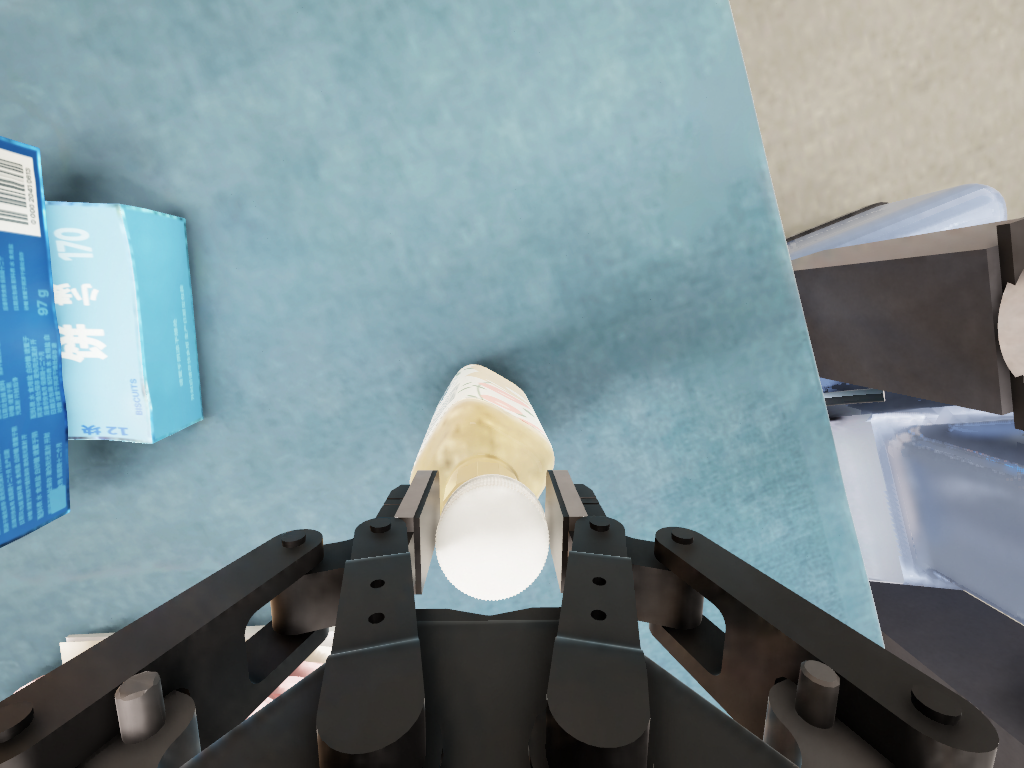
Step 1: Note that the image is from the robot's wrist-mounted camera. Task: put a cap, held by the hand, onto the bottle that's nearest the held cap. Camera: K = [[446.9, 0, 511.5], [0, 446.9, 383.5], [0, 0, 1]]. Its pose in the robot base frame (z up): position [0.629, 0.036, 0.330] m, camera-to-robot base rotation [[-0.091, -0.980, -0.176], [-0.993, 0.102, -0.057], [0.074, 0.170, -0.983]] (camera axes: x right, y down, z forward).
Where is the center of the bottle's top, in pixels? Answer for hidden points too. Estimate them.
(483, 515)

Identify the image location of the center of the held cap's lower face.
(492, 528)

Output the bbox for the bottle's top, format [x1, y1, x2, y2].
[441, 475, 525, 555]

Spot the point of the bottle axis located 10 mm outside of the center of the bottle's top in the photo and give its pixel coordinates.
(484, 528)

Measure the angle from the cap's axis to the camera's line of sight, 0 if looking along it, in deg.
12.6 degrees

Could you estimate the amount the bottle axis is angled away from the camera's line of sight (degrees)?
26.2 degrees

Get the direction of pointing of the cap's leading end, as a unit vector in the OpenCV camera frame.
[-0.04, 0.09, 1.00]

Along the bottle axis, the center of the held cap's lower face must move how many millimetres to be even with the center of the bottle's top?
9.4 mm

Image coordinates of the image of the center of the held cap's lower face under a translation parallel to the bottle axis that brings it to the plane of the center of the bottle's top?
(492, 515)

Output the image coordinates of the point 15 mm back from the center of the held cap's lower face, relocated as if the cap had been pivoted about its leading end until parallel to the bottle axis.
(494, 550)

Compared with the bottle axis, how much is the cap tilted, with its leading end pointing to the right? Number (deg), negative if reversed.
1.5

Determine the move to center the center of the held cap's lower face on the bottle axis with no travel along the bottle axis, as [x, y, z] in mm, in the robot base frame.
[0.4, 3.0, 0.0]

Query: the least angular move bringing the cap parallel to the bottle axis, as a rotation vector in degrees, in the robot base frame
[1, -15, 0]

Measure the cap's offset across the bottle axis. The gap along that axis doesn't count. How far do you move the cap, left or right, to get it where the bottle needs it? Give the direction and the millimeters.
3.0 mm left

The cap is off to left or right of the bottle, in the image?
Right

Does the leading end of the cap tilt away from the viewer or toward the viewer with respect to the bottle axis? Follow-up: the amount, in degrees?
away, 15.2 degrees
